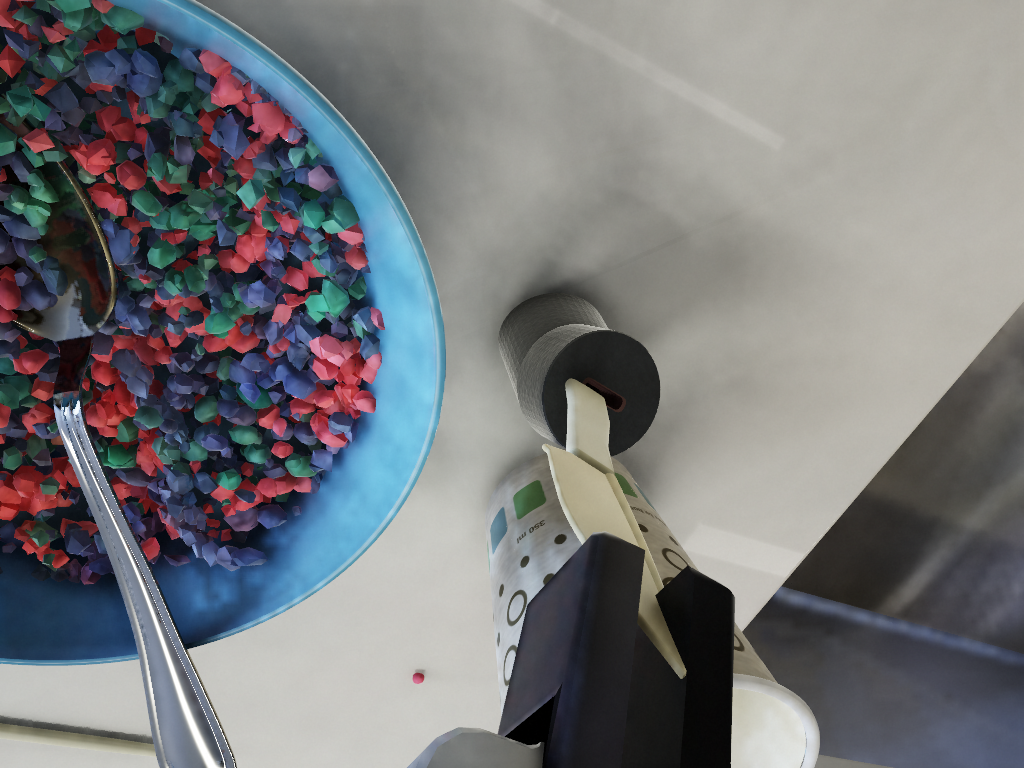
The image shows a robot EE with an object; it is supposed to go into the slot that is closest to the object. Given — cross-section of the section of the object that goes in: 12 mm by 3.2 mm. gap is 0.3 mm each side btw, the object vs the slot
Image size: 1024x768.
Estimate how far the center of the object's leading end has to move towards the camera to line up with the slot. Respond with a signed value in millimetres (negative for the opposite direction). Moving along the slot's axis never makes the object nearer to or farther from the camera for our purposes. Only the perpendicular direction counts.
-7
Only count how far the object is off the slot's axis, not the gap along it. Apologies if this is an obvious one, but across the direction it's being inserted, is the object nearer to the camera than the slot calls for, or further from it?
nearer
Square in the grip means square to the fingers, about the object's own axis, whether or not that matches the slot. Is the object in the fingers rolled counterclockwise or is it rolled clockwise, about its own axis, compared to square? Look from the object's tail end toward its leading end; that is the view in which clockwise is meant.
clockwise
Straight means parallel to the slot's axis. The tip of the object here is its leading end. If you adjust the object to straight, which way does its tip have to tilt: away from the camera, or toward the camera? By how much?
Toward the camera, 19 degrees
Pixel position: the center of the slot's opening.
(603, 395)
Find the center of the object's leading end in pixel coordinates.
(584, 390)
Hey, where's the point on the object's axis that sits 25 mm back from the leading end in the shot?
(590, 410)
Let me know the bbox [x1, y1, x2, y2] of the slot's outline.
[584, 380, 622, 409]
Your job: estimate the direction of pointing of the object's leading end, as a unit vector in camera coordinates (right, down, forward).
[0.03, -0.18, 0.98]
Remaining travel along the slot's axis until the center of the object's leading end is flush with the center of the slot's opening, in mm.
2 mm
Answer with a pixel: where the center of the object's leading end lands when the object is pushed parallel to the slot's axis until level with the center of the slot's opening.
(582, 390)
